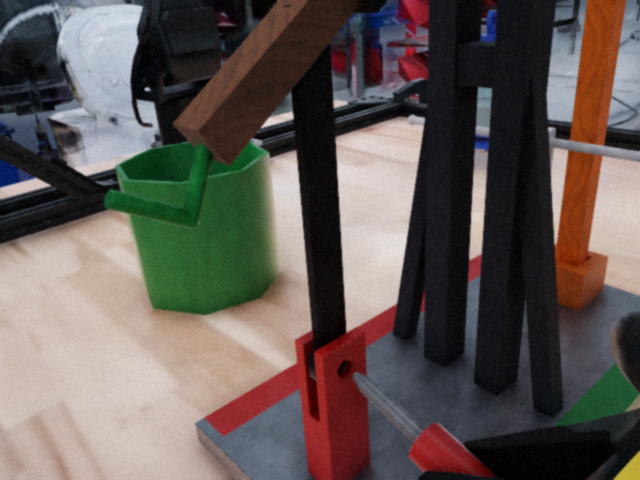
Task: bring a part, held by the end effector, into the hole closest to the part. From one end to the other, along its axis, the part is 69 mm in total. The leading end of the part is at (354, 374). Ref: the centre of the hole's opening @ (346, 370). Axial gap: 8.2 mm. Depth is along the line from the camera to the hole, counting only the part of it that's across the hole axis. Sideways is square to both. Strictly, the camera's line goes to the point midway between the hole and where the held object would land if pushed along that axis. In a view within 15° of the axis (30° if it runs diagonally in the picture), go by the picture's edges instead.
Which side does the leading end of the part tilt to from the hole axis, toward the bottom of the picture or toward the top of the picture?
up
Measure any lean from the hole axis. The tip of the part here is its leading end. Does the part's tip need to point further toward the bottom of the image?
Yes
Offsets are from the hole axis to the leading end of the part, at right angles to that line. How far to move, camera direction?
5.7 mm away from the camera.
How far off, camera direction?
5.7 mm too close to the camera.
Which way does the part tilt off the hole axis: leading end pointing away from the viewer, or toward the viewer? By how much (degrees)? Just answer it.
11 degrees toward
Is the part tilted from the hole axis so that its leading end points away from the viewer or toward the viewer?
toward
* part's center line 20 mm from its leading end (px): (394, 412)
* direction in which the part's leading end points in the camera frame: [-0.65, -0.51, 0.57]
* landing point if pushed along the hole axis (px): (338, 364)
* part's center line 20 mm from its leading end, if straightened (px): (396, 400)
